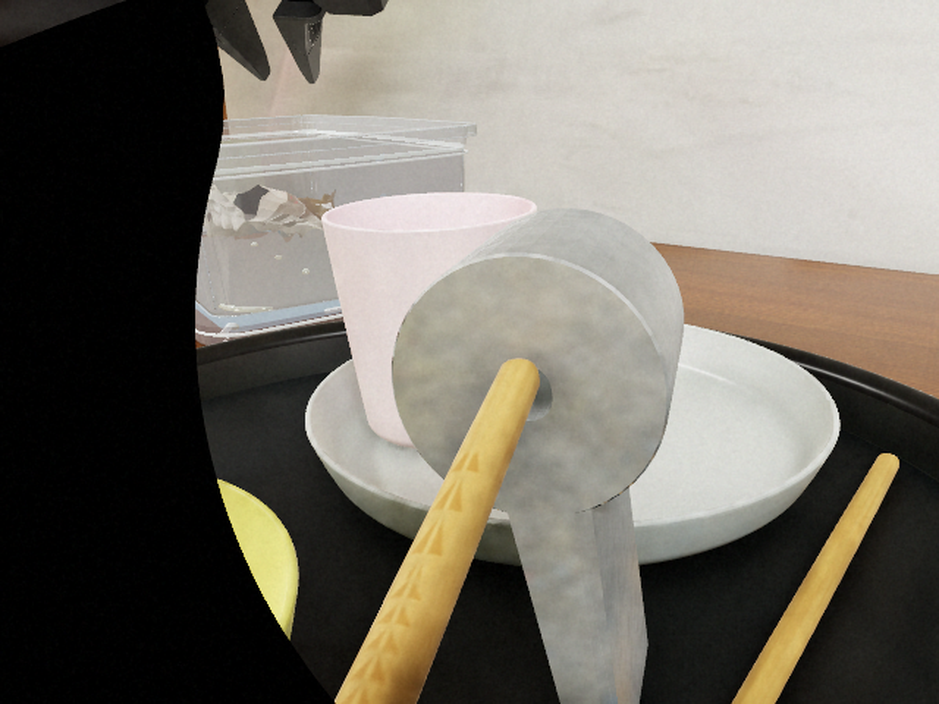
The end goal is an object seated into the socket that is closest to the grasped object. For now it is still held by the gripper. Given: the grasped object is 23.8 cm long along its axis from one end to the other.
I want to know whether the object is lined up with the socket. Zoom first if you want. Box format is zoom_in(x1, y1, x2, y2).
zoom_in(390, 300, 580, 490)
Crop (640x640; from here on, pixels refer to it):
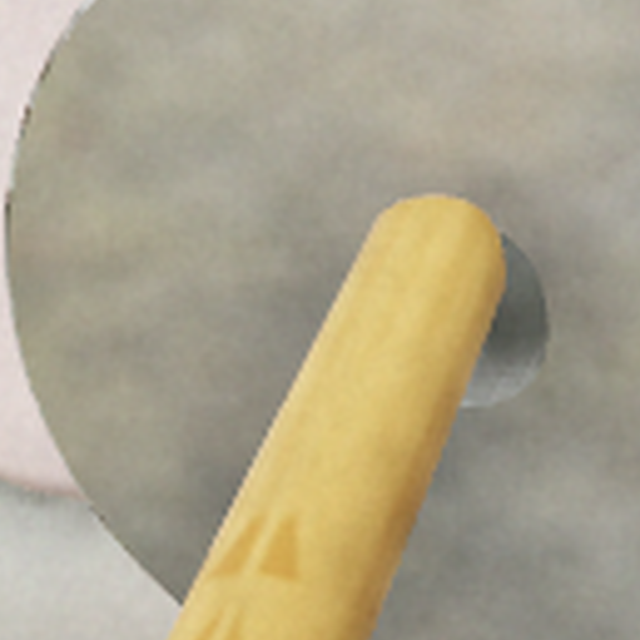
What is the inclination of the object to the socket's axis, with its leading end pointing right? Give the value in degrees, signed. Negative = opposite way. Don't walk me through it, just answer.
-1
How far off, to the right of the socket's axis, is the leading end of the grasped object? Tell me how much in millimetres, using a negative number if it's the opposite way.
-0.2
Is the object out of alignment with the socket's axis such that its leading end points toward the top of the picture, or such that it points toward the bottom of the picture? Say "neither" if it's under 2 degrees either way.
up
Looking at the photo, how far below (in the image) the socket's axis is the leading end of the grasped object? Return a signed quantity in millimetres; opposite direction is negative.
-3.9
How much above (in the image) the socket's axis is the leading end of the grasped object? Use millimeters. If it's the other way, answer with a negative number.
3.9
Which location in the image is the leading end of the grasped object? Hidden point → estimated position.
(443, 245)
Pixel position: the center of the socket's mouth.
(448, 314)
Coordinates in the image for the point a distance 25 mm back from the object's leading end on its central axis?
(308, 551)
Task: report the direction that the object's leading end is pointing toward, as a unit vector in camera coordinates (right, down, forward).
[0.28, -0.50, 0.82]
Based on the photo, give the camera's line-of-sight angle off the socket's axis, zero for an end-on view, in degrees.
27 degrees
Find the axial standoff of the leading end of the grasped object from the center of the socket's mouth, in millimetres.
0.5 mm
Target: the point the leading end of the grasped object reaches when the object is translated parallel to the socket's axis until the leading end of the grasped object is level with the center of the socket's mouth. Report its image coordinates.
(446, 241)
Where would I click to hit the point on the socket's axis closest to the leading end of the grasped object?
(445, 318)
